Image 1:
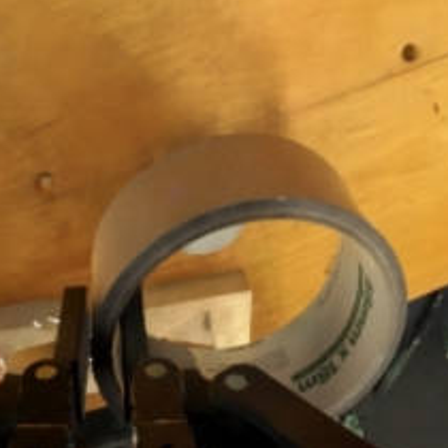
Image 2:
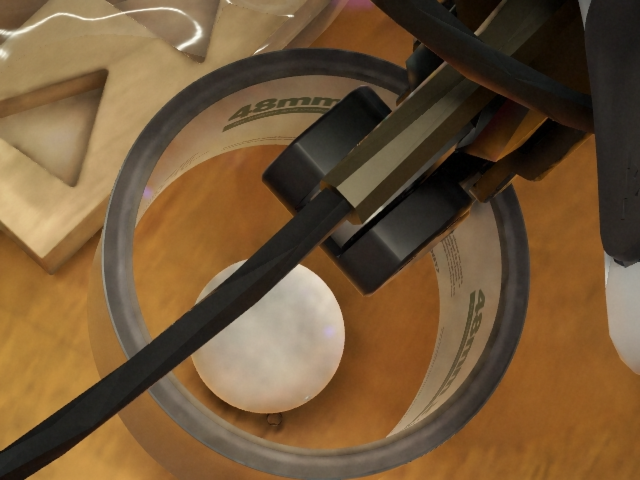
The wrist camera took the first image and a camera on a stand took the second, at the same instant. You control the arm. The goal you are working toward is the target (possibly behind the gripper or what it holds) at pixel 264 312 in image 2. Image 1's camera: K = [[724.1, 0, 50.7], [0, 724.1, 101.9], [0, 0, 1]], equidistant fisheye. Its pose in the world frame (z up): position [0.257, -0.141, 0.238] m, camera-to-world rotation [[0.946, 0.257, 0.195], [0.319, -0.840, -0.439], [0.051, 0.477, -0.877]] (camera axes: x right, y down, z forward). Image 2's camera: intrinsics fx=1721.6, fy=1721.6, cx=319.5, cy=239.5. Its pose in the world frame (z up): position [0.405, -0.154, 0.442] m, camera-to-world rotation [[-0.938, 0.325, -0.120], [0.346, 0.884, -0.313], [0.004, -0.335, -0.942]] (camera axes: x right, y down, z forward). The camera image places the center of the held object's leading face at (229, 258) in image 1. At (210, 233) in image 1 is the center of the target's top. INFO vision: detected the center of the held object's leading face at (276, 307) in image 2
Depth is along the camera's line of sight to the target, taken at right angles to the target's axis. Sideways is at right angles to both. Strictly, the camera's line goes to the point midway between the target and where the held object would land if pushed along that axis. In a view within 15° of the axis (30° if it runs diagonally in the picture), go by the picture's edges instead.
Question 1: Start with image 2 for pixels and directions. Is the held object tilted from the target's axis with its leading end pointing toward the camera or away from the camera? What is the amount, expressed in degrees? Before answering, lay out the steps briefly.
Leading end at (276, 307)
30 mm back along its center line: (299, 276)
If it were straight, that would be at (274, 266)
The difference has a component of 11.9 px toward the camera
At about 4.41 px/mm, that's 11.9 / 4.41 = 2.7 mm
Its tail end leans asin(2.7 / 30) = 5° that way, so its leading end points away from the camera
=> Away, 5 degrees
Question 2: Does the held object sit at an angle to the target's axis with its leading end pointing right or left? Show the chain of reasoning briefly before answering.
Leading end at (276, 307)
30 mm back along its center line: (299, 276)
If it were straight, that would be at (274, 266)
The difference has a component of 24.5 px right
At about 4.65 px/mm, that's 24.5 / 4.65 = 5.3 mm
Its tail end leans asin(5.3 / 30) = 10° that way, so its leading end points left
=> Left
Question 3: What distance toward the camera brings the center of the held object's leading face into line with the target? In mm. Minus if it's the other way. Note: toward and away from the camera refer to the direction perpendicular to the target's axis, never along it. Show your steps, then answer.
Image 2: leading end at (276, 307), target at (264, 312)
Image 1: leading end at (229, 258), target at (210, 233)
Let g be the gap along the axis, d the offset away from image 2's camera, and s the offset to the right in image 2
s ≈ 3.0 mm
In image 2 it looks 0.9 mm out along the axis: 0.3 g + 0.96 d - 0.01 s = 0.9
In image 1 it looks 10.2 mm out along the axis: 0.67 g + 0.41 d - 0.62 s = 10.2
Solving: g = 21.5 mm, d = -5.8 mm
=> -5.8
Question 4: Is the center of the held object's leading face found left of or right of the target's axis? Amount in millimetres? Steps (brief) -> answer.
Leading end at (276, 307), target at (264, 312)
Gap along the axis ≈ 21.5 mm
Pushed straight on, it lands at (278, 333)
Its miss has a component of 12.1 px right
Scale that way ≈ 4.11 px/mm
Offset = 12.1 / 4.11 = 2.9 mm
=> Right, 2.9 mm
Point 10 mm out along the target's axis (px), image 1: (216, 251)
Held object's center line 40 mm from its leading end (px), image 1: (252, 328)
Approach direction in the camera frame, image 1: [-0.05, -0.48, 0.88]
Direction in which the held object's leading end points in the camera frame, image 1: [0.04, -0.32, 0.95]
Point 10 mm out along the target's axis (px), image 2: (263, 300)
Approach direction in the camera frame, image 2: [0.00, 0.33, 0.94]
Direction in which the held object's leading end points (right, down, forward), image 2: [-0.19, 0.26, 0.95]
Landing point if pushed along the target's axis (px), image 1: (214, 219)
